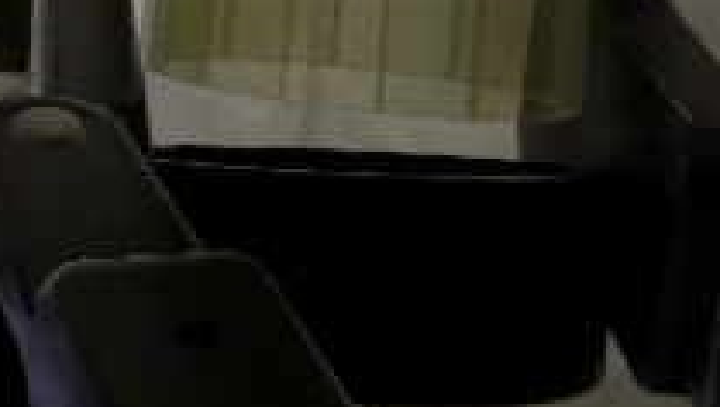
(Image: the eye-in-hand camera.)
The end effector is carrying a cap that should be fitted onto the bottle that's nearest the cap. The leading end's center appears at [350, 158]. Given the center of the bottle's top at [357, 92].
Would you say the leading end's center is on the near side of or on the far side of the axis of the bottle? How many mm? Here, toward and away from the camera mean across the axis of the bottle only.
Can't tell exactly from this view: probably between 2.0 mm to the near side and 10.0 mm to the far side. A closer look or another angle would help.

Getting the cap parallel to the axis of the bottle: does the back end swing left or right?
Left

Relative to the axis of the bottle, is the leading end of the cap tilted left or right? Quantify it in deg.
Left, 3°

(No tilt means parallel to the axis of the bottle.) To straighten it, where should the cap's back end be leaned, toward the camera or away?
It should be leaned toward the camera.

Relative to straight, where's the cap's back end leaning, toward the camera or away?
It's leaning away from the camera.
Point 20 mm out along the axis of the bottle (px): [336, 347]
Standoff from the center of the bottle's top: 5.3 mm
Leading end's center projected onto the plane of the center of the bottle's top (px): [355, 92]
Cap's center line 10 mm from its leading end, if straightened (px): [339, 286]
